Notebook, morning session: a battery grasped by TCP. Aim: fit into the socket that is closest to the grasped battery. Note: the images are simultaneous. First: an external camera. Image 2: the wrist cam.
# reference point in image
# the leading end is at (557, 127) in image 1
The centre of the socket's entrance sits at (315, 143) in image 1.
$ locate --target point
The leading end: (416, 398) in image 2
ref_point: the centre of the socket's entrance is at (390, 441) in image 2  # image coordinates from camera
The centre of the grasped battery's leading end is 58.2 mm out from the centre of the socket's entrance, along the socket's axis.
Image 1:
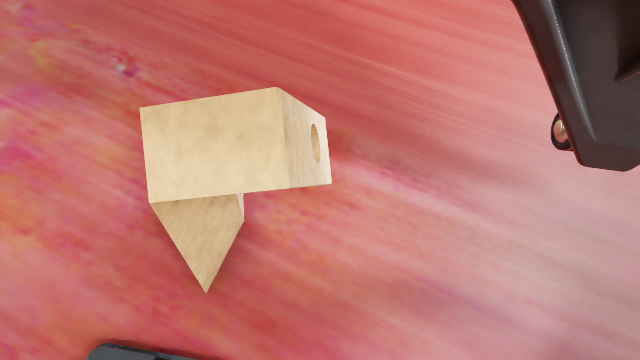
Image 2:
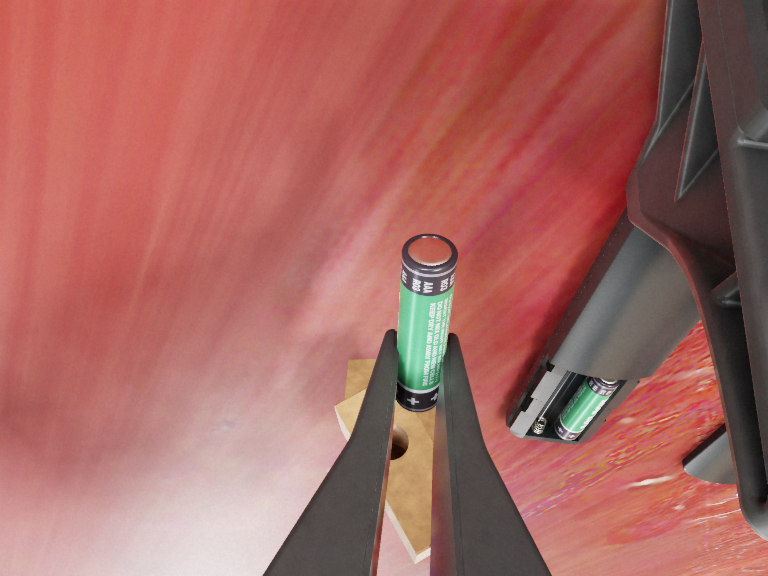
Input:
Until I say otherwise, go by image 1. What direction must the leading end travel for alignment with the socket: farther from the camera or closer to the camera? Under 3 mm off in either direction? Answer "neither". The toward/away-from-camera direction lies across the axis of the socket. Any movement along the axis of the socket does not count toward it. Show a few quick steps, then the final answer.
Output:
Image 1: leading end at (557, 127), socket at (315, 143)
Image 2: leading end at (416, 398), socket at (390, 441)
Let g be the gap along the axis, d the offset away from image 1's camera, and s the offset downward in image 1
s ≈ 3.3 mm
In image 1 it looks 55.7 mm out along the axis: 0.98 g + 0.2 d = 55.7
In image 2 it looks 9.2 mm out along the axis: 0.23 g + 0.83 d + 0.51 s = 9.2
Solving: g = 58.3 mm, d = -7.1 mm
Answer: farther
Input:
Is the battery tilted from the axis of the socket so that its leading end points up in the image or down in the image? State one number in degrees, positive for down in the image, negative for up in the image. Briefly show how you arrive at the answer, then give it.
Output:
Leading end at (557, 127)
10 mm back along its center line: (598, 132)
If it were straight, that would be at (604, 121)
The difference has a component of 9.8 px down in the image
At about 4.37 px/mm, that's 9.8 / 4.37 = 2.2 mm
Its rear end leans asin(2.2 / 10) = 13° that way, so its leading end points up in the image
Answer: -13
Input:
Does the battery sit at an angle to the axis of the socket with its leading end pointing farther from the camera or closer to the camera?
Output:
closer
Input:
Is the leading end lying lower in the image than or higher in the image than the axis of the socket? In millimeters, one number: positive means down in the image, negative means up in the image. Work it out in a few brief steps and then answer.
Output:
Leading end at (557, 127), socket at (315, 143)
Gap along the axis ≈ 58.2 mm
Pushed straight in, it lands at (311, 156)
Its miss has a component of 12.4 px down in the image
Scale that way ≈ 3.81 px/mm
Offset = 12.4 / 3.81 = 3.3 mm
Answer: 3.3
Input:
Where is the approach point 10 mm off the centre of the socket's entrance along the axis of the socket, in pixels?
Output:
(352, 139)
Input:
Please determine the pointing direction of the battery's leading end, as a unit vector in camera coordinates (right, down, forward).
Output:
[-0.99, -0.10, -0.08]
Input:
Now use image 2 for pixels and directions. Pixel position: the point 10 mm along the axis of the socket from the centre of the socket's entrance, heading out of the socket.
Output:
(390, 433)
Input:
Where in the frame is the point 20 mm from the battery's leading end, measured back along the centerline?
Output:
(422, 339)
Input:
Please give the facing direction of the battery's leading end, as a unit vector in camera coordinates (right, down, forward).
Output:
[-0.02, 0.71, 0.70]
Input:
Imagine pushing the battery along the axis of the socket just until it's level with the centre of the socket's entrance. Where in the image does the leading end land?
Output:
(412, 454)
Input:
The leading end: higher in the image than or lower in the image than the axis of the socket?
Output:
lower
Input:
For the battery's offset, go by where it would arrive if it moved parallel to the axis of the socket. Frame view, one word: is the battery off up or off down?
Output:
down
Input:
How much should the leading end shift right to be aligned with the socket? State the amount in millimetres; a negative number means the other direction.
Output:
-6.6
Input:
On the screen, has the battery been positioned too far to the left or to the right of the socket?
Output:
It has been positioned too far to the right.
